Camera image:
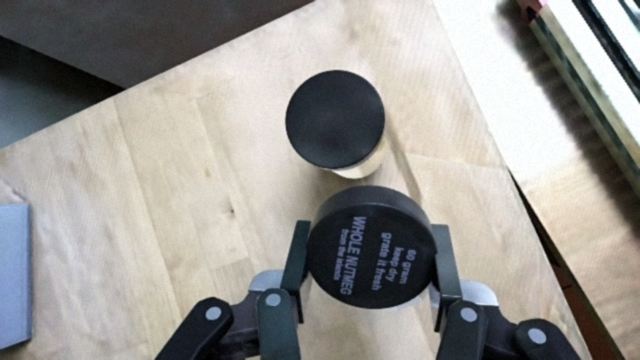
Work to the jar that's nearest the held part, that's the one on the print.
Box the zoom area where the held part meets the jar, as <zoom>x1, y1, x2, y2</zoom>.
<zoom>270, 120, 510, 360</zoom>
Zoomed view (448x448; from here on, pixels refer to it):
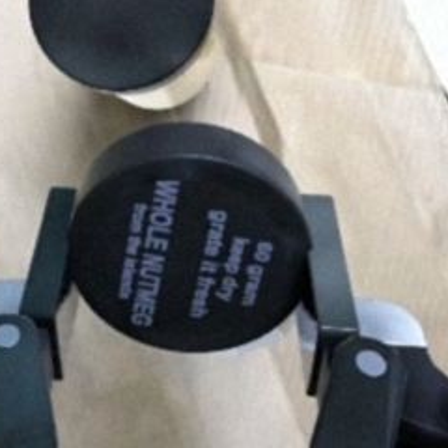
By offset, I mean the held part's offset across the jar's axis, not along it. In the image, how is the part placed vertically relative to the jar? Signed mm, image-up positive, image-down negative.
+11 mm
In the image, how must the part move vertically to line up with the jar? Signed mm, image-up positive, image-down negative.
-11 mm
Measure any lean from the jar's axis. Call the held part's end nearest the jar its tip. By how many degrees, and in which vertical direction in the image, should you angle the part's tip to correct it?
31° down
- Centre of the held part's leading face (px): [187, 223]
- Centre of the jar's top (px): [222, 262]
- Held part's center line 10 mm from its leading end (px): [186, 251]
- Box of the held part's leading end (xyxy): [73, 121, 304, 312]
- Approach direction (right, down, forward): [0.19, 0.06, 0.98]
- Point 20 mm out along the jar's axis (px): [221, 275]
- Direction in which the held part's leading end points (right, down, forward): [0.11, -0.45, 0.89]
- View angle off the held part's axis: 35°
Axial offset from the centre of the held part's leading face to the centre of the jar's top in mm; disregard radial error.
Hard to tell when looking along the axis: roughly 4 to 23 mm. A side view would help.
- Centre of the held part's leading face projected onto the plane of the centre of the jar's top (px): [192, 217]
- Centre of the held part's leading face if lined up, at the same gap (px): [221, 274]
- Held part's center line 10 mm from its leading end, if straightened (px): [183, 227]
